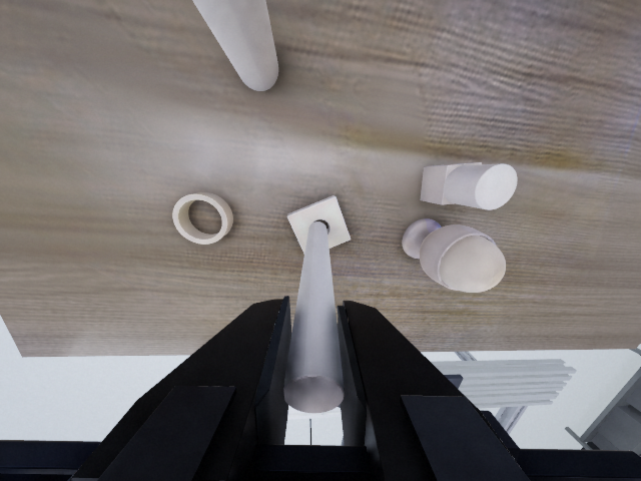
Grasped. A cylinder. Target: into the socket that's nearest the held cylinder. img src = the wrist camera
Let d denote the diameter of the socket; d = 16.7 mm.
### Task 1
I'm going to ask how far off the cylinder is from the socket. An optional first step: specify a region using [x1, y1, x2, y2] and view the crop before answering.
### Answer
[270, 180, 380, 290]
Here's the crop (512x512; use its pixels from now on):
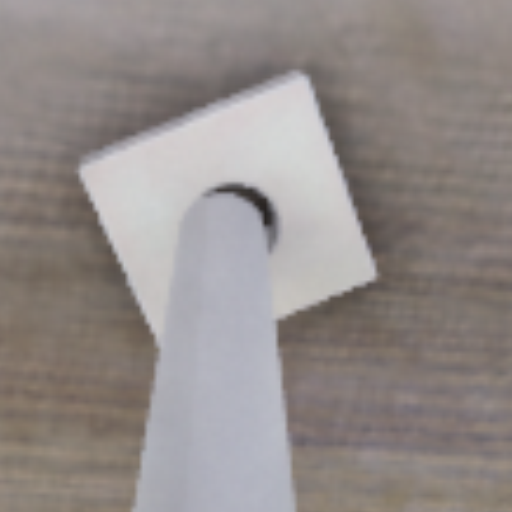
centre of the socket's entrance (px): (233, 228)
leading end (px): (222, 234)
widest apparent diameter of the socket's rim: 90 px
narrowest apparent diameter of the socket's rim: 86 px
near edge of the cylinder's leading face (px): (207, 194)
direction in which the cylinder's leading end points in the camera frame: [0.01, -0.39, 0.92]

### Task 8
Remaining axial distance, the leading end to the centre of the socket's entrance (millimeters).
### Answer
Can't tell exactly at this size: probably 8 to 26 mm. A closer look would settle it.
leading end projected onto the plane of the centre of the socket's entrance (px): (213, 209)

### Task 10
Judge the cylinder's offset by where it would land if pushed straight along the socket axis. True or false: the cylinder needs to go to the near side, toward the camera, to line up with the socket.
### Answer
False

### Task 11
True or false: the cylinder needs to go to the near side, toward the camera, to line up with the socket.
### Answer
False

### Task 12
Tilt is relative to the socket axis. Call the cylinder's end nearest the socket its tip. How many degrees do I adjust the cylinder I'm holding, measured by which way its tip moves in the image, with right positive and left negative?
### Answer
-7°
